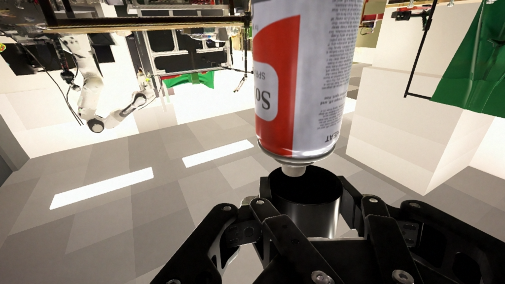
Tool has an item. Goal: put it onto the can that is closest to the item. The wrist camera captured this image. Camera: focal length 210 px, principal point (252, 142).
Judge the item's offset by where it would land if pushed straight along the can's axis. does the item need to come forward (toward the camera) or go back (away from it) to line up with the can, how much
back, 2.9 mm

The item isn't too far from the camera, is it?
No, it isn't.

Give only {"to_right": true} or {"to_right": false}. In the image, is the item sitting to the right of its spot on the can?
{"to_right": true}

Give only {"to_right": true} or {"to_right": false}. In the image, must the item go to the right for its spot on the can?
{"to_right": false}

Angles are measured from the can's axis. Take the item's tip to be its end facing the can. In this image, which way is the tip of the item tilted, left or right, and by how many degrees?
Left, 2 degrees

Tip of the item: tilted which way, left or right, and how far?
2° to the left

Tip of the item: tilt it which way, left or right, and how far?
2° to the right

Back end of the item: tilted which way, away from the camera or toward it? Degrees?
Toward the camera, 7°
